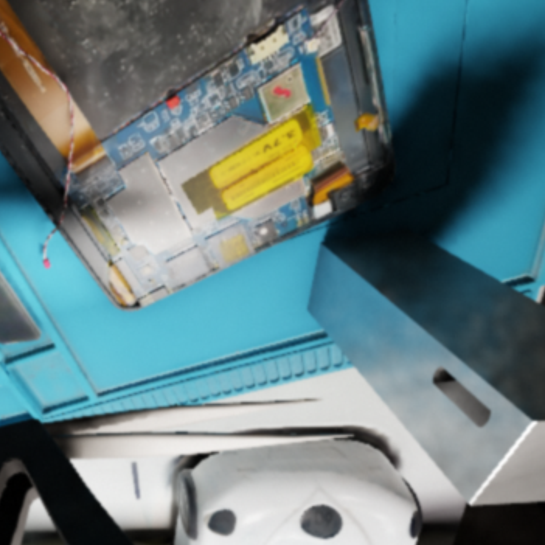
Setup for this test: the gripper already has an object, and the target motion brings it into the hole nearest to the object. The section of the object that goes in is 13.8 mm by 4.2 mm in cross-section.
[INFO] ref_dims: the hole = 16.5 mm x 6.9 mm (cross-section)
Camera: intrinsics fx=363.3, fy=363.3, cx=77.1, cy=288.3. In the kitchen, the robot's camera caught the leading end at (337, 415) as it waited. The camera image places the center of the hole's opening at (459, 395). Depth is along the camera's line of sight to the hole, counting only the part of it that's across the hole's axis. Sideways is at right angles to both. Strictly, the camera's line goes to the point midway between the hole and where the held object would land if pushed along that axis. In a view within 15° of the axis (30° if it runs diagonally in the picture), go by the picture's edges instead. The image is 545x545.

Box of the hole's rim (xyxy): [432, 367, 490, 427]
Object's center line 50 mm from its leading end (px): (155, 431)
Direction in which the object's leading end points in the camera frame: [0.99, -0.13, -0.09]
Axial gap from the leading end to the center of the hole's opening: 31 mm
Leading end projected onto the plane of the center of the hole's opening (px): (462, 404)
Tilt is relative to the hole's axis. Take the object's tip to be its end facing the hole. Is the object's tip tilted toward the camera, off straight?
No.
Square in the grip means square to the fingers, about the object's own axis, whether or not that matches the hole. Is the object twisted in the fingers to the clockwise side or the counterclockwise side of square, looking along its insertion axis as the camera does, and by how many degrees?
the counterclockwise side, 6 degrees
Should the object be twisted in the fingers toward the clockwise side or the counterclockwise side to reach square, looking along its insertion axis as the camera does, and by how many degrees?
the clockwise side, 6 degrees
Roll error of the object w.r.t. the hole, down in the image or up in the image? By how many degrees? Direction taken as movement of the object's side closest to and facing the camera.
Up, 9°
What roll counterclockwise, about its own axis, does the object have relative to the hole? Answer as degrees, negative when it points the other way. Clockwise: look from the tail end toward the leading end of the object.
9
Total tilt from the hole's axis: 2°
